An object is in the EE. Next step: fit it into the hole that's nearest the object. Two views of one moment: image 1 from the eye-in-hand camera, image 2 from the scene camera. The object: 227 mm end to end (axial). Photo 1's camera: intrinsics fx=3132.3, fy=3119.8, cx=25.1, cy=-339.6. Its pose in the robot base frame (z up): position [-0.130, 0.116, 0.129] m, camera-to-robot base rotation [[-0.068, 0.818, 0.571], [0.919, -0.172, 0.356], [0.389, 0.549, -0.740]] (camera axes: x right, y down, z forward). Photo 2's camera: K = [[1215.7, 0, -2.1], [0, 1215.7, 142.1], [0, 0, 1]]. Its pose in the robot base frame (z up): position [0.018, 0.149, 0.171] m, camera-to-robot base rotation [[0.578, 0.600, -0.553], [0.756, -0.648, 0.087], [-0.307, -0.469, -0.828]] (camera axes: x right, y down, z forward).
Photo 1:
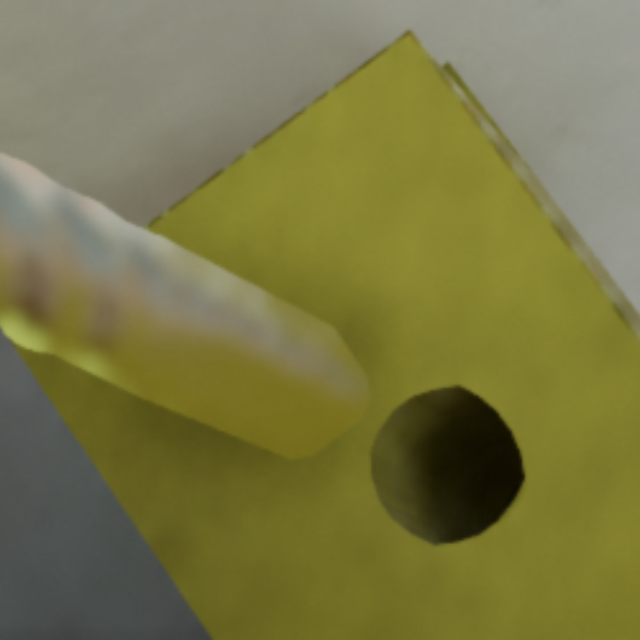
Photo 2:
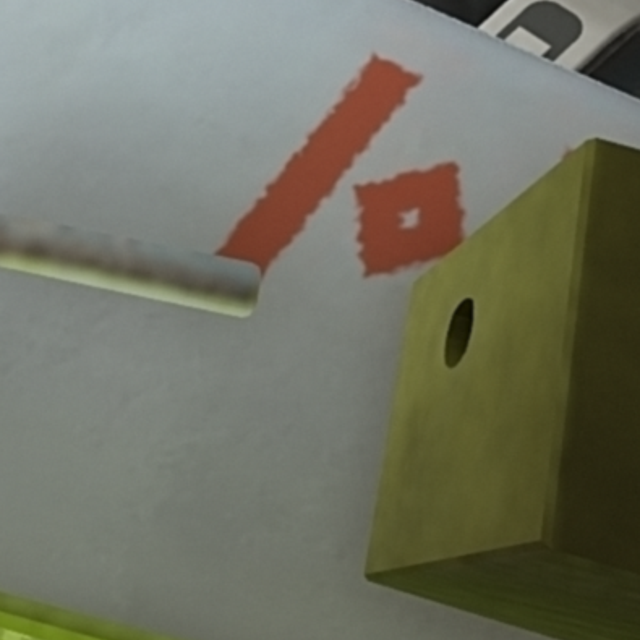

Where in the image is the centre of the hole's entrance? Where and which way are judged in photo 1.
(446, 464)
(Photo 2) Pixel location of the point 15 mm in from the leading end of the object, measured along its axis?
(114, 262)
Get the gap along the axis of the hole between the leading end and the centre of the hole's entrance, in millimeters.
20 mm
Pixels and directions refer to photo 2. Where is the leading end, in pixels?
(256, 292)
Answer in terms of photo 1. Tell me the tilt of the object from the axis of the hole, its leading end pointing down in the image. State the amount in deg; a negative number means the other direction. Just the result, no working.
+1
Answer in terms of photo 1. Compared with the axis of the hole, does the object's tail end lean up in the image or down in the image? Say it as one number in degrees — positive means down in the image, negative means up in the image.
-1
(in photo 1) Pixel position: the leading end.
(310, 391)
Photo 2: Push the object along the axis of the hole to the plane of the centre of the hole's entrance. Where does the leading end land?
(450, 348)
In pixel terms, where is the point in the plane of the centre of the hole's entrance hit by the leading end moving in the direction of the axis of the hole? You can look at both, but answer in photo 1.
(404, 445)
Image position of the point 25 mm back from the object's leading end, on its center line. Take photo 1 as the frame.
(99, 290)
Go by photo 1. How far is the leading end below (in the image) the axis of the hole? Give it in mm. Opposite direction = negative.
-1
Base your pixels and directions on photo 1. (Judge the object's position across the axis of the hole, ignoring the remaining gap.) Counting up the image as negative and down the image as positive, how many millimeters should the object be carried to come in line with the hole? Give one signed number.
+1 mm
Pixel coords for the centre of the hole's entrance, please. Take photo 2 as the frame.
(458, 332)
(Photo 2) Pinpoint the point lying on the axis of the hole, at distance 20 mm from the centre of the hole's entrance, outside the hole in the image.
(266, 276)
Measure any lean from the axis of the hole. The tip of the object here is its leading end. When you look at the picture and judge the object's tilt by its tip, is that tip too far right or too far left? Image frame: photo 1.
The tip is too far right.
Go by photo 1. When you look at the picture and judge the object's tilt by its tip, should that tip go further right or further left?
The tip should go further left.
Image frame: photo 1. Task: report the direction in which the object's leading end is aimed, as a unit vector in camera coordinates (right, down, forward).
[0.39, 0.35, 0.85]
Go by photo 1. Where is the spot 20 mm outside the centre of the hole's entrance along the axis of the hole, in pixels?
(359, 413)
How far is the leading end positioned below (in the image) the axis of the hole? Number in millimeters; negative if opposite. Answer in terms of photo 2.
+2
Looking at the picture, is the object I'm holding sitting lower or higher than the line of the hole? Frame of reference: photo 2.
lower
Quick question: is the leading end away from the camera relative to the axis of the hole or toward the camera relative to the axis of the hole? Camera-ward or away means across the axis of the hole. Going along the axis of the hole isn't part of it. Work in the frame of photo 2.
Away
